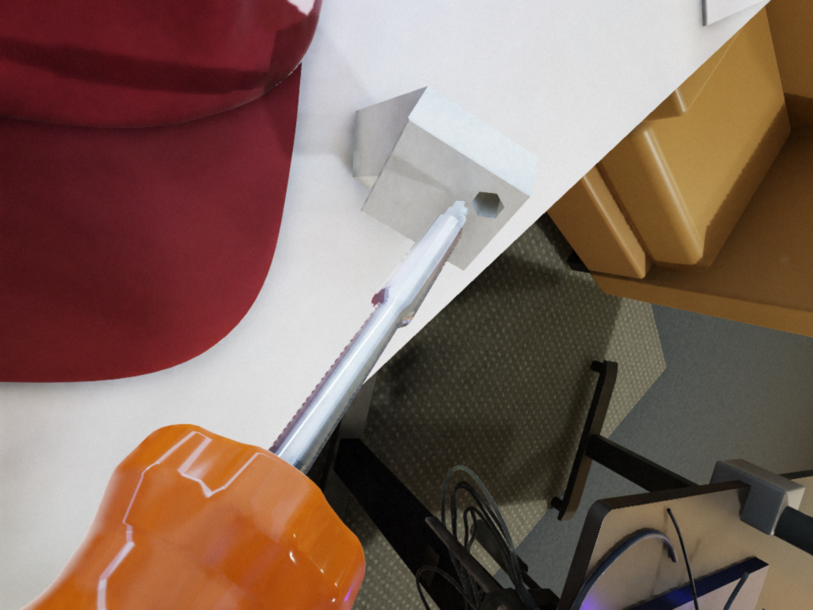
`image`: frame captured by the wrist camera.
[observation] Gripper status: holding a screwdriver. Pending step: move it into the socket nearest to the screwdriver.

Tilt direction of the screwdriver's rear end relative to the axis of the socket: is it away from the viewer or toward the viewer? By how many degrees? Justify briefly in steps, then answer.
Leading end at (465, 202)
50 mm back along its center line: (411, 280)
If it were straight, that would be at (424, 321)
The difference has a component of 30.5 px toward the viewer
At about 3.0 px/mm, that's 30.5 / 3.0 = 10.2 mm
Its rear end leans asin(10.2 / 50) = 12° that way, so its leading end points away from the viewer
=> Toward, 12°
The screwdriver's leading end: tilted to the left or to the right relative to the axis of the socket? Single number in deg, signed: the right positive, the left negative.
6
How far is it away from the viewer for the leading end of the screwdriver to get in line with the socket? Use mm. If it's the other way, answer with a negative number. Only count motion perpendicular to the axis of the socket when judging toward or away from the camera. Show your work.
Leading end at (465, 202), socket at (487, 205)
Gap along the axis ≈ 2.5 mm
Pushed straight in, it lands at (466, 197)
Its miss has a component of 1.4 px toward the viewer
Scale that way ≈ 2.79 px/mm
Offset = 1.4 / 2.79 = 0.5 mm
=> 0.5
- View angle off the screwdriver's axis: 24°
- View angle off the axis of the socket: 34°
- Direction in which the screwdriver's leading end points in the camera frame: [0.34, -0.52, 0.79]
